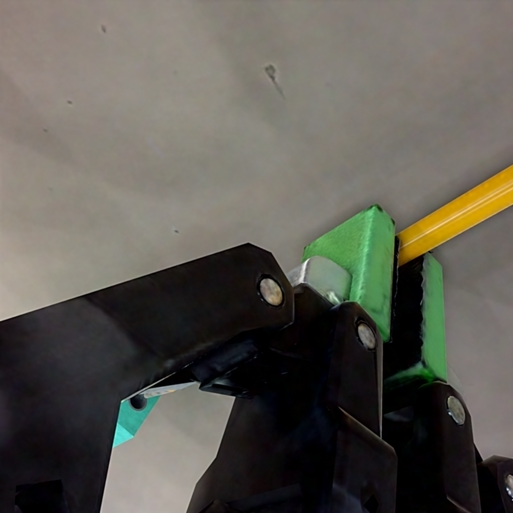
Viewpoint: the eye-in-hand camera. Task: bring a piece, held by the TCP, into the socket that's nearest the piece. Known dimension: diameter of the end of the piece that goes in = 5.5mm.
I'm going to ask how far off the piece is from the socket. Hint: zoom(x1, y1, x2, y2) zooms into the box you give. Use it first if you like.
zoom(90, 360, 190, 460)
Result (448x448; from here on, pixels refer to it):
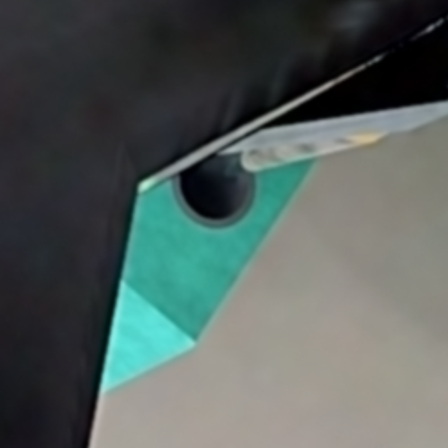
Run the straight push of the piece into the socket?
No. Tilt the piece's rear end 3.7° toward the viewer, pivoting on its leading end. Then push it straight in.
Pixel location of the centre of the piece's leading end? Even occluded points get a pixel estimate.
[226, 173]
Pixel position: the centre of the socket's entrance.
[214, 182]
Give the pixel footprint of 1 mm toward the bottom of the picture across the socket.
12.0
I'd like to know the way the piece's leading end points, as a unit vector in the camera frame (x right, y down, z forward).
[-0.64, 0.45, 0.62]
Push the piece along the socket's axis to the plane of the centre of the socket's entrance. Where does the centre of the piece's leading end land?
[210, 183]
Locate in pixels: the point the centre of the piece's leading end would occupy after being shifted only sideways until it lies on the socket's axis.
[230, 172]
